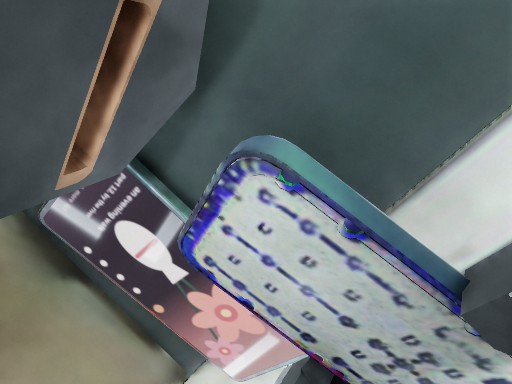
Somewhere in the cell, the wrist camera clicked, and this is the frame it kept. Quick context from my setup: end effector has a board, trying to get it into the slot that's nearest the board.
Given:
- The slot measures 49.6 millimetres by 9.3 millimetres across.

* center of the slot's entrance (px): [104, 100]
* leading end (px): [204, 195]
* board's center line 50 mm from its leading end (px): [378, 325]
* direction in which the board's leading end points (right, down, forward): [-0.80, -0.60, -0.02]
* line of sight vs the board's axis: 84°
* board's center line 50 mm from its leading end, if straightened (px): [372, 351]
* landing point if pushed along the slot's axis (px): [99, 97]
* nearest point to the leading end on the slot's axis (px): [206, 195]
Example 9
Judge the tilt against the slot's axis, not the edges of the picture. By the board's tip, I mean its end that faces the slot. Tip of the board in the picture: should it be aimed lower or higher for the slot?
higher
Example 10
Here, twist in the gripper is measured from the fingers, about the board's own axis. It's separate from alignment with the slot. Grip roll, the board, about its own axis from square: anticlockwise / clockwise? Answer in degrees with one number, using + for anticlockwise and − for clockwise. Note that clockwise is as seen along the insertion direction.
9
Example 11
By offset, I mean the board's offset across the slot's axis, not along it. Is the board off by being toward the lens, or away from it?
Toward the lens, 2.2 mm.
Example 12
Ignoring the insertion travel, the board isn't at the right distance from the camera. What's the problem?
It's too close to the camera.
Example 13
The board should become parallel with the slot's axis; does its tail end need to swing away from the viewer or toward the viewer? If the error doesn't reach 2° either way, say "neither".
toward
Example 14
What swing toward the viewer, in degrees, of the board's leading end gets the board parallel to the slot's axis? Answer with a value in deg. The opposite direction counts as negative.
-5
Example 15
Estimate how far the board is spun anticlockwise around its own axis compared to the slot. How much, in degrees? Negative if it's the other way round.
15
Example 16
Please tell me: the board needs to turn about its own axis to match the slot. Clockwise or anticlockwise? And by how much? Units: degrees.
clockwise, 15°
